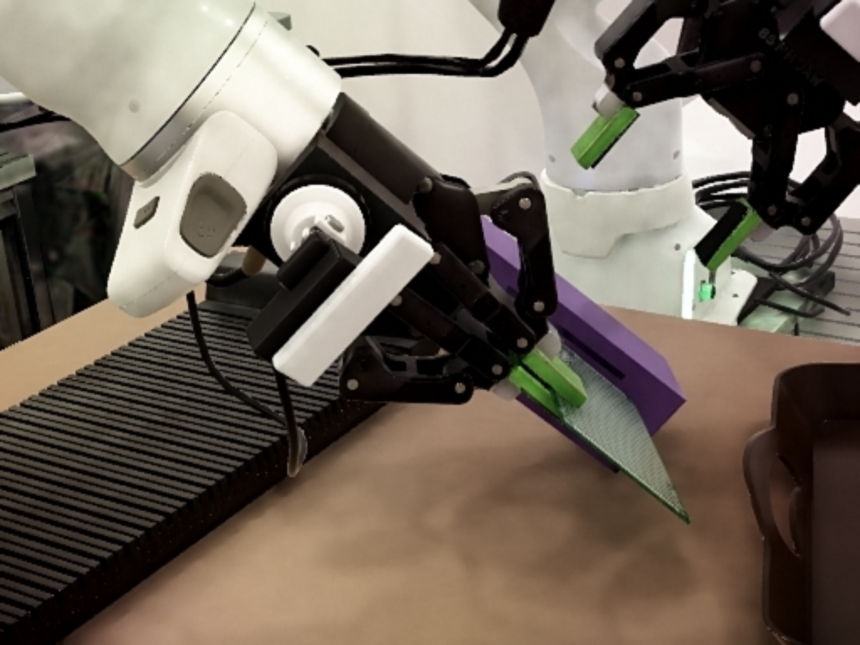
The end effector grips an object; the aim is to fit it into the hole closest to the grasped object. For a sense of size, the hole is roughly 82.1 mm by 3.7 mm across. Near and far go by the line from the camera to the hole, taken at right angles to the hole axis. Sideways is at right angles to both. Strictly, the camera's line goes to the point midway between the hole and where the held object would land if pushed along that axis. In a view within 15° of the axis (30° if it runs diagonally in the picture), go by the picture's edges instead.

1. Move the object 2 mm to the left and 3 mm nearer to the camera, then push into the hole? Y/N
No. Roll the object 2° anticlockwise, as seen from its back end. Then make that move, and guide it straight in.
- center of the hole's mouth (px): (565, 333)
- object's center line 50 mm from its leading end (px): (596, 401)
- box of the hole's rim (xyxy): [504, 285, 625, 380]
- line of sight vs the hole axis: 25°
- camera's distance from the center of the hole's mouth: 82.0 cm
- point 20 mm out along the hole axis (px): (571, 349)
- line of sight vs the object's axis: 27°
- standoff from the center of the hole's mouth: 25 mm
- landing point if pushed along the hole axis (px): (570, 337)
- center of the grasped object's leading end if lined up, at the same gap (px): (573, 353)
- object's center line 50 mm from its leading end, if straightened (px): (594, 399)
